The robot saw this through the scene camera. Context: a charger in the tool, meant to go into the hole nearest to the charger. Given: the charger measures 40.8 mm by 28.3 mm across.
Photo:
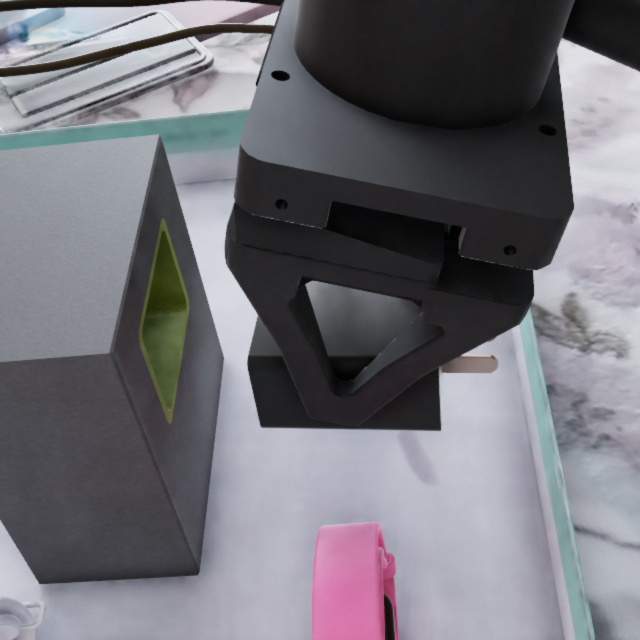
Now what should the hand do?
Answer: Swing the charger's back end 5° up in the image and 3° away from the camera, pivoting on its leading end. Turn it 2° counterclockwise, as seen from its back end. Move the charger 10.4 mm up in the image and 20.1 mm towards the camera. Then guide it straight in.
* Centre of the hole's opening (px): x=166, y=319
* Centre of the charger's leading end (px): x=264, y=347
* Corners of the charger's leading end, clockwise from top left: x=268, y=266, x=281, y=335, x=260, y=432, x=244, y=362
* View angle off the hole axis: 76°
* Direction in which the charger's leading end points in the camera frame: [-0.99, 0.00, 0.16]
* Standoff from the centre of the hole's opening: 23.3 mm
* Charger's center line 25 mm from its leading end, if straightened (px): x=349, y=341
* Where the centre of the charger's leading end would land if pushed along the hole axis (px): x=186, y=354
